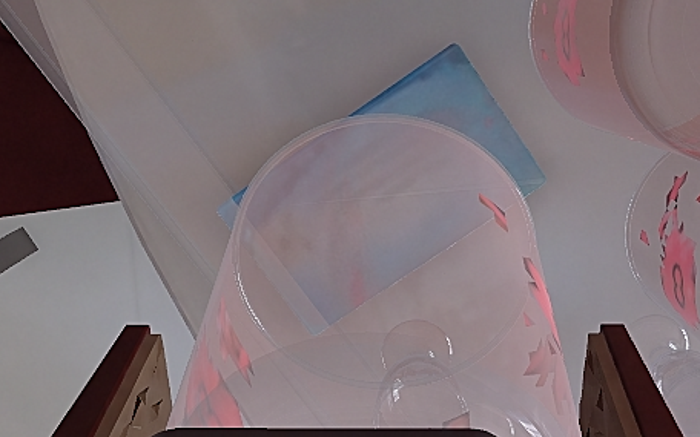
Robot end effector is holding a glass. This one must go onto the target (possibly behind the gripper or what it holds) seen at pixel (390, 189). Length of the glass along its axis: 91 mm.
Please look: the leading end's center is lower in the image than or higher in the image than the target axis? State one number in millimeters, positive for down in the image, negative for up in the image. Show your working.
Leading end at (384, 259), target at (390, 189)
Gap along the axis ≈ 78.1 mm
Pushed straight on, it lands at (387, 190)
Its miss has a component of 1.1 px down in the image
Scale that way ≈ 3.12 px/mm
Offset = 1.1 / 3.12 = 0.4 mm
Answer: +0.4

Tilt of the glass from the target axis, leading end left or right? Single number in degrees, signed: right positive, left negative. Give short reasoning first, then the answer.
Leading end at (384, 259)
50 mm back along its center line: (378, 392)
If it were straight, that would be at (380, 343)
The difference has a component of 1.6 px left
At about 6.04 px/mm, that's 1.6 / 6.04 = 0.3 mm
Its rear end leans asin(0.3 / 50) = 0° that way
Answer: 0

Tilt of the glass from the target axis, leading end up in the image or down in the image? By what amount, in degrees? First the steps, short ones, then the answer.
Leading end at (384, 259)
50 mm back along its center line: (378, 392)
If it were straight, that would be at (380, 343)
The difference has a component of 50.7 px down in the image
At about 5.64 px/mm, that's 50.7 / 5.64 = 9.0 mm
Its rear end leans asin(9.0 / 50) = 10° that way, so its leading end points up in the image
Answer: up, 10°

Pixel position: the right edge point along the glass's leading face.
(536, 259)

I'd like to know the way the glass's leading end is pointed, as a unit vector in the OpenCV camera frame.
[-0.01, -0.39, 0.92]
